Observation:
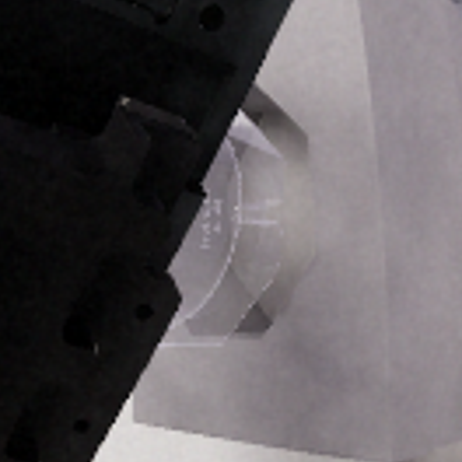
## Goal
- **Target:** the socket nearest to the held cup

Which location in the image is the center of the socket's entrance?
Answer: (220, 210)
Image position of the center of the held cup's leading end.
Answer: (198, 227)
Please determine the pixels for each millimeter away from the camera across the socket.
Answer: 2.3
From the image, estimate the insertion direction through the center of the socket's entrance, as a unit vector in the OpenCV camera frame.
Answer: [0.86, 0.03, 0.51]
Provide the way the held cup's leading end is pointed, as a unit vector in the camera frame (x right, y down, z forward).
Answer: [0.84, 0.19, 0.50]
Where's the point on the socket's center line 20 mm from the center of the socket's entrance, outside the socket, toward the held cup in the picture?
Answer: (162, 208)
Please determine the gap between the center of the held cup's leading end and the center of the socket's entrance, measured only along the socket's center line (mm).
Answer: 14.5
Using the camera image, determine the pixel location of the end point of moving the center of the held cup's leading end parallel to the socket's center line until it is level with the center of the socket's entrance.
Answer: (239, 227)
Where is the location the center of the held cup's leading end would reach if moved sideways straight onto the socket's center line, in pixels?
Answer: (178, 209)
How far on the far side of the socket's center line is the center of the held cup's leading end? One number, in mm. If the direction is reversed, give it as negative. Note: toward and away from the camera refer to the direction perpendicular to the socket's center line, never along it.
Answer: -8.5
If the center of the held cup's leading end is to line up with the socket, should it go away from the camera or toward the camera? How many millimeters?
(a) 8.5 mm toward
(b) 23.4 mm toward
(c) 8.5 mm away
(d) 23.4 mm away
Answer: c
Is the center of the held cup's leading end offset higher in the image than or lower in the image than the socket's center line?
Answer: lower
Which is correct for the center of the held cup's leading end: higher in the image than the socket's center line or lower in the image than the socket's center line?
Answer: lower
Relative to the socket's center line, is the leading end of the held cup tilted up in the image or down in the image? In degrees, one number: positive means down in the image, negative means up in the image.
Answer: +9
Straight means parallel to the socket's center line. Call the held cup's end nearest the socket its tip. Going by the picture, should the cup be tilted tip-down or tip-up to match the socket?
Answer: tip-up
